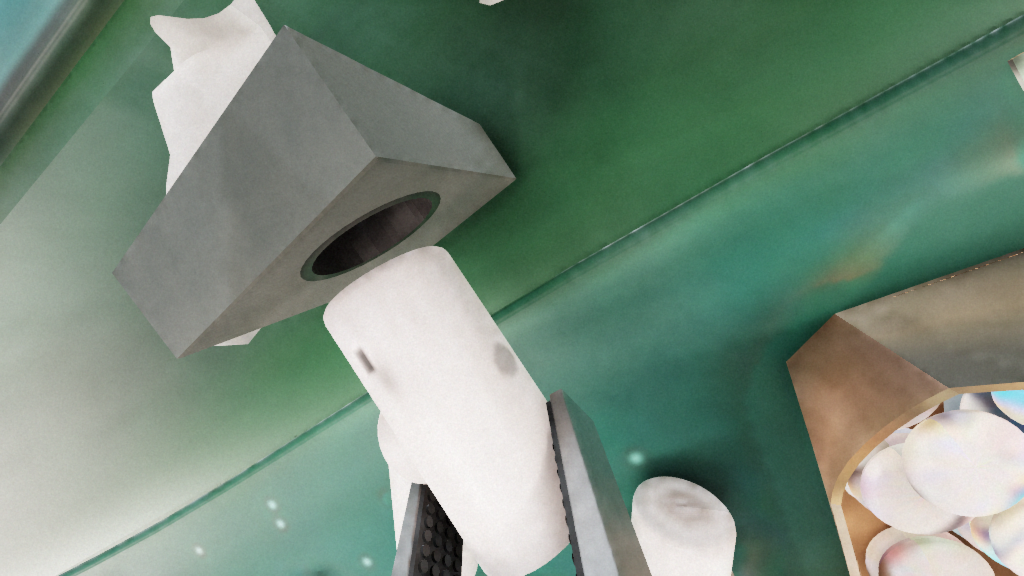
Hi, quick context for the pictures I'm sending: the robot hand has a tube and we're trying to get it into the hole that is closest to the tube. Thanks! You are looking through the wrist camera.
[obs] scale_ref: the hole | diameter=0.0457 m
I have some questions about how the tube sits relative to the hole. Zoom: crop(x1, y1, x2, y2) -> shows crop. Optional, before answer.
crop(100, 30, 640, 570)
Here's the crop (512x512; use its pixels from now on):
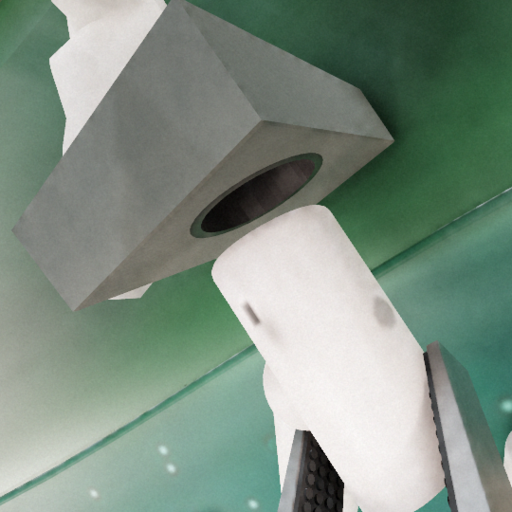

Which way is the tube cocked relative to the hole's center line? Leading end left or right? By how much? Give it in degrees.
2 degrees right

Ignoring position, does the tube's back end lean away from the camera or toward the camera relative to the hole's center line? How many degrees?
5 degrees toward

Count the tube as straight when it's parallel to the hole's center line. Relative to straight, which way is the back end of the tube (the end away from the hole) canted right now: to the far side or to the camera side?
Camera side

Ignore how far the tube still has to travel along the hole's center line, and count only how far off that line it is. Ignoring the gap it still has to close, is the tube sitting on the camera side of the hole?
Yes

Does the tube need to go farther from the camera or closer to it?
Farther from the camera, by 4.4 mm.

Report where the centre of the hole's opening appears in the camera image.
x=262, y=197

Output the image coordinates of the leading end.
x=270, y=237

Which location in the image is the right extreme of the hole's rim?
x=314, y=165

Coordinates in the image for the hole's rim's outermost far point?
x=269, y=209

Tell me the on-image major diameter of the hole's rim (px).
130

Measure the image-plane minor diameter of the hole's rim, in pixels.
35

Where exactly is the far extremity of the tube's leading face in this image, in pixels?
x=279, y=247

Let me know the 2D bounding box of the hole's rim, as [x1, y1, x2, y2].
[201, 159, 314, 232]

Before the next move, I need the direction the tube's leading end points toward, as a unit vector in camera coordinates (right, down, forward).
[-0.56, -0.83, 0.03]

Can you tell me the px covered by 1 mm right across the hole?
2.8

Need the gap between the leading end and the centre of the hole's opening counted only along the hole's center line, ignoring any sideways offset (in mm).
14.8

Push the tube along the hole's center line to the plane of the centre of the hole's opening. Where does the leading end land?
x=246, y=202

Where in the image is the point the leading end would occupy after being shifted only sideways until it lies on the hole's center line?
x=285, y=230
